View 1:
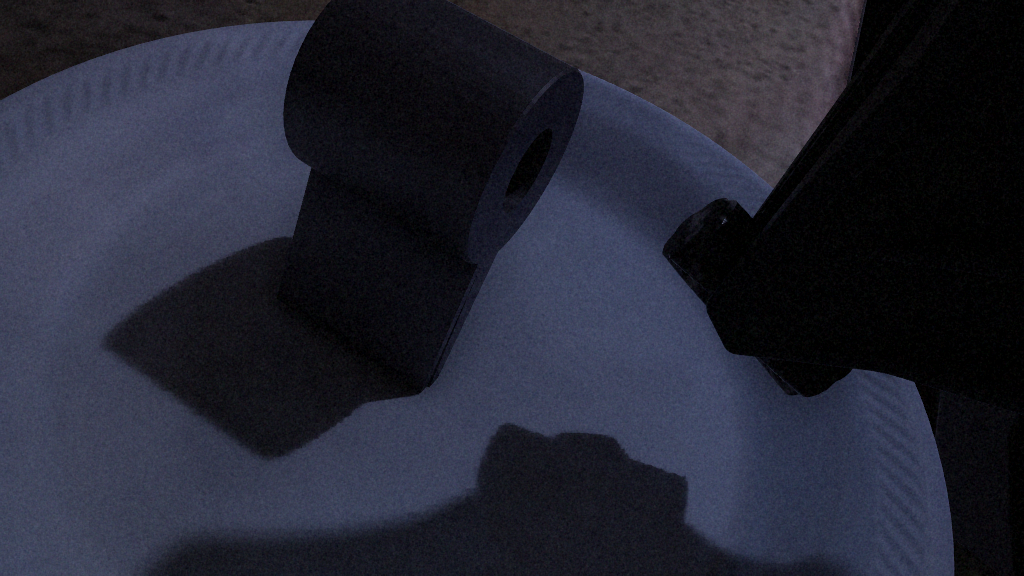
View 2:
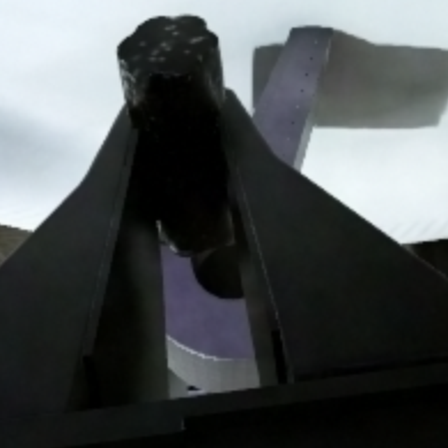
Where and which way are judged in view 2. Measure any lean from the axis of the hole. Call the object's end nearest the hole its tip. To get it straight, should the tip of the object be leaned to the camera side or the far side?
Lean it 28° to the far side.
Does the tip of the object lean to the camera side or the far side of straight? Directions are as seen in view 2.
It leans to the camera side, by 28°.
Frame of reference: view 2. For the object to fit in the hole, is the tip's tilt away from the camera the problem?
No
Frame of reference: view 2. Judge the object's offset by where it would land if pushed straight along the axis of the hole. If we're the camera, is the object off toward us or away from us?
toward us
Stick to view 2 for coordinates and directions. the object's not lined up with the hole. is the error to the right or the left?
to the left
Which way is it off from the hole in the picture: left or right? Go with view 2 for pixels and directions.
Left
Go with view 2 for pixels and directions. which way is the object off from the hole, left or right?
left
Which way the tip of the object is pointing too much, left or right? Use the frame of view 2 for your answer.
It points too much to the right.
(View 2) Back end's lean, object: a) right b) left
b
